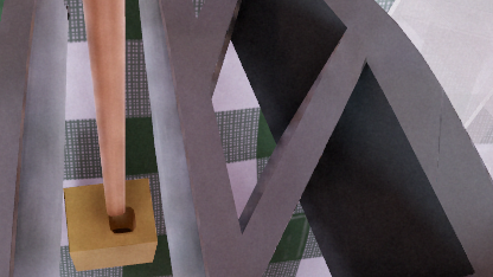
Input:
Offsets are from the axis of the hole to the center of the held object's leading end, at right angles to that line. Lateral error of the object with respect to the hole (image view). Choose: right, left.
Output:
Left
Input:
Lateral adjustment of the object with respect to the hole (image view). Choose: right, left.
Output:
Right
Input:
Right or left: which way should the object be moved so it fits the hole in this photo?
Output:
right
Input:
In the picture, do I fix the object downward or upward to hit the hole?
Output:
Fix it downward in the picture.
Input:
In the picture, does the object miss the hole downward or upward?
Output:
It misses upward in the picture.
